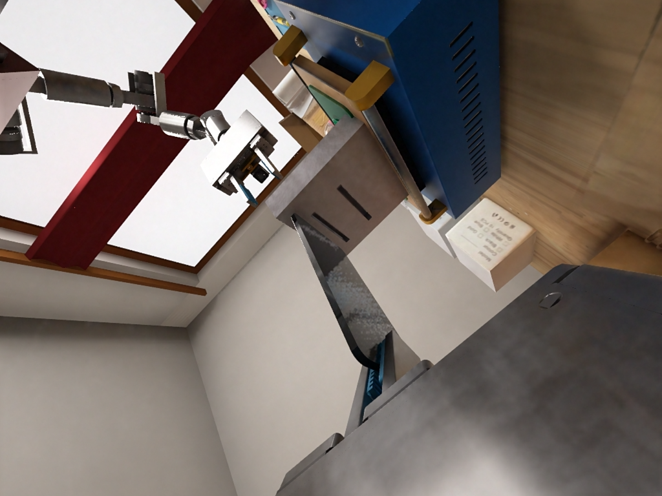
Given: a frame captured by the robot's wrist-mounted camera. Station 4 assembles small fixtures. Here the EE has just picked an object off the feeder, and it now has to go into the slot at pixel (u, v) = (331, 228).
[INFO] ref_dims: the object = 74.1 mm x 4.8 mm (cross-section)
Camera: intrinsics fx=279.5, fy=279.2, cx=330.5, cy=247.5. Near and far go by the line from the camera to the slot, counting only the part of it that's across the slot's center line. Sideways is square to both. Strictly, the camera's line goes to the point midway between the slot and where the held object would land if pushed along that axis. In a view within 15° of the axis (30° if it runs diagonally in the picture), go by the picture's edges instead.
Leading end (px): (318, 233)
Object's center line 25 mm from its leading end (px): (325, 246)
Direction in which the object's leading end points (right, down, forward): [-0.31, -0.51, 0.80]
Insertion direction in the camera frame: [-0.49, -0.63, 0.60]
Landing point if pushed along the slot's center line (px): (312, 226)

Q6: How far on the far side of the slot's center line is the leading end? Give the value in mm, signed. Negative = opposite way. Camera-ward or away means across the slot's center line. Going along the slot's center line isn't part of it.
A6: -23.3

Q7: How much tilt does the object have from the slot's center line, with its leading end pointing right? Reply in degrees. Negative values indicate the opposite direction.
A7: +4

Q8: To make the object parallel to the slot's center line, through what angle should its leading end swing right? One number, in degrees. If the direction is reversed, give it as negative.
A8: -4

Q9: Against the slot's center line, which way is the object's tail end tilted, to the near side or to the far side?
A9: Near side

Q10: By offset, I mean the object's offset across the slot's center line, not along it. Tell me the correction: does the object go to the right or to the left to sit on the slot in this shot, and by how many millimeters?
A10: To the right, 14.5 millimeters

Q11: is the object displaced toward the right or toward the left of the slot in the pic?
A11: toward the left
